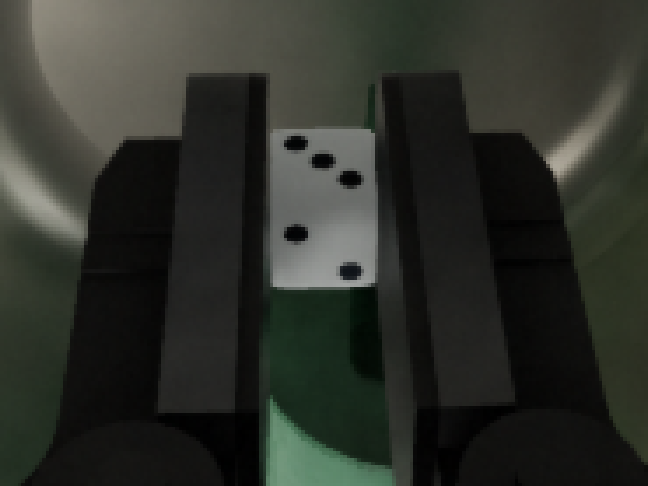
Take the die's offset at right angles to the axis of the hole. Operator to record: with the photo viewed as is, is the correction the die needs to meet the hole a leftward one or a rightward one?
Rightward
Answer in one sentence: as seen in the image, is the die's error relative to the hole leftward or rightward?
Its error is leftward.
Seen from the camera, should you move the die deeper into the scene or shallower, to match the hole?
Deeper
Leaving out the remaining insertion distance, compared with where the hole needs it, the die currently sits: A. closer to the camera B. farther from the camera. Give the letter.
A
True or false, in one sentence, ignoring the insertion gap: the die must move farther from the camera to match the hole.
True, it must move farther from the camera.
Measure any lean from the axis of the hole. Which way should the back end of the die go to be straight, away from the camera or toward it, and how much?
Toward the camera, 4 degrees.
